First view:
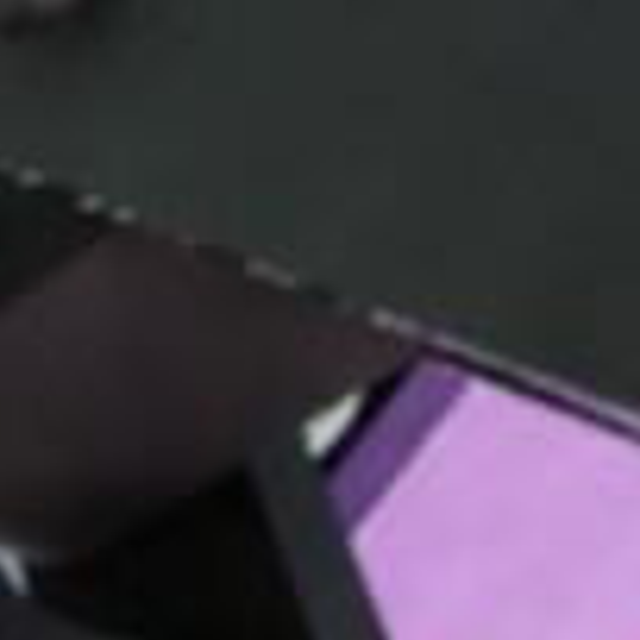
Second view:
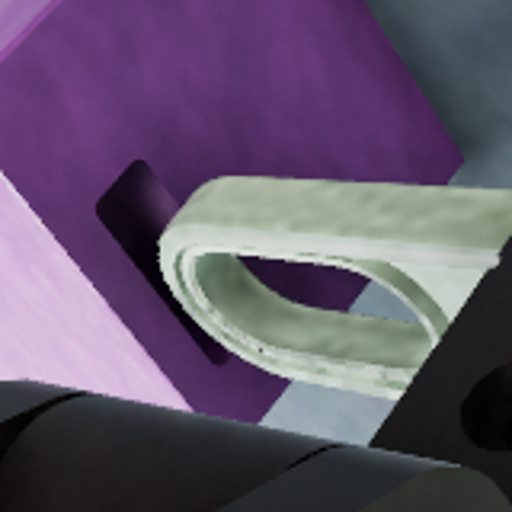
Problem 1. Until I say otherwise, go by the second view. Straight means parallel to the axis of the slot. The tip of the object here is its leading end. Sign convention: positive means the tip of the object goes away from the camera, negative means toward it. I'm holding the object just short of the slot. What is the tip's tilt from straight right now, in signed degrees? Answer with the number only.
-8
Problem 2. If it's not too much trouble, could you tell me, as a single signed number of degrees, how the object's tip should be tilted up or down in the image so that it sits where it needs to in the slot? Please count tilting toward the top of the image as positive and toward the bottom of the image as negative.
-4°
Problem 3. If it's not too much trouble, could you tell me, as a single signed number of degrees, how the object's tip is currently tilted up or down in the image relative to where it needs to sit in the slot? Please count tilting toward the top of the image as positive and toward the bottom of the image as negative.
+4°
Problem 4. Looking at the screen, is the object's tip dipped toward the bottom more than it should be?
No
